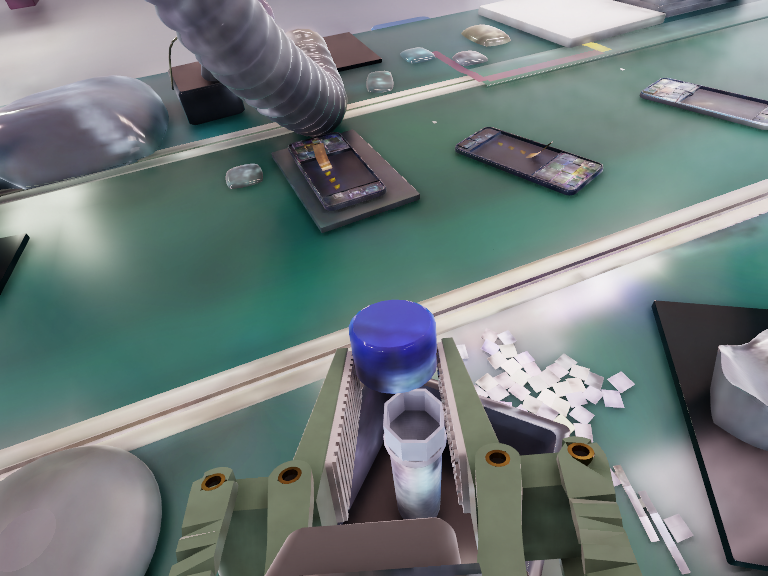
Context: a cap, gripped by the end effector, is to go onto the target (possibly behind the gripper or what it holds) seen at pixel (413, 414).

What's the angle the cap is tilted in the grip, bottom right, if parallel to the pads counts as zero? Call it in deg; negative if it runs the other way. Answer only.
-2

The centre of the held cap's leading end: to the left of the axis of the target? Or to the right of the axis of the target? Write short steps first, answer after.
Bottom at [395, 363], target at [413, 414]
Gap along the axis ≈ 29.4 mm
Pushed straight on, it lands at [399, 400]
Its miss has a component of 13.2 px left
Scale that way ≈ 2.2 px/mm
Offset = 13.2 / 2.2 = 6.0 mm
=> left

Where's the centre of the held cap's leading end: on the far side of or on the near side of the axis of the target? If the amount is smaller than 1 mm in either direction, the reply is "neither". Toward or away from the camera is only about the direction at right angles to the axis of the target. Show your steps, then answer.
Bottom at [395, 363], target at [413, 414]
Gap along the axis ≈ 29.4 mm
Pushed straight on, it lands at [399, 400]
Its miss has a component of 14.7 px to the far side
Scale that way ≈ 1.96 px/mm
Offset = 14.7 / 1.96 = 7.5 mm
=> far side

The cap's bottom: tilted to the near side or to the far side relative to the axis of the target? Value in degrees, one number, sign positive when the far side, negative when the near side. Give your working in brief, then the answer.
If it were straight, the cap would be seen about 36° from end-on
It's seen about 48° from end-on
Its back end leans 48 - 36 = 12° to the far side, so its bottom points to the near side
=> -12
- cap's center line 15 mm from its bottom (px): [392, 335]
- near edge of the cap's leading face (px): [397, 393]
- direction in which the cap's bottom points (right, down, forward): [0.09, 0.84, 0.54]
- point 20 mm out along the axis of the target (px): [412, 390]
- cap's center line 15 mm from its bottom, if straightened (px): [393, 340]
